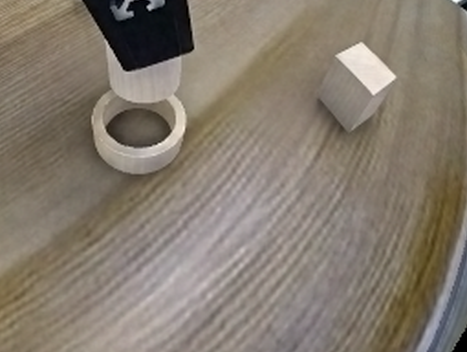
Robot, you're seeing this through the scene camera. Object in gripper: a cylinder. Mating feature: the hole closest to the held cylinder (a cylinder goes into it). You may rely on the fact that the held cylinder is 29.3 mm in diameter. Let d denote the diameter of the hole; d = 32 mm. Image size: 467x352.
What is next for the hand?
Swing the cylinder's top 7 degrees toward the camera, pivoting on its lower end. Move the cylinder 1.9 mm left and 6.1 mm toward the camera. Then push it straight in.
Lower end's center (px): (144, 79)
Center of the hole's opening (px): (139, 115)
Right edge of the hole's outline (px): (176, 117)
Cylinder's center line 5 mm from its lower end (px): (144, 69)
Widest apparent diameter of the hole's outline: 74 px
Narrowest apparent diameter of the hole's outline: 59 px
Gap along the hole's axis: 16.5 mm
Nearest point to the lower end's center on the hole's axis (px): (139, 90)
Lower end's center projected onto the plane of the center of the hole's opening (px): (143, 105)
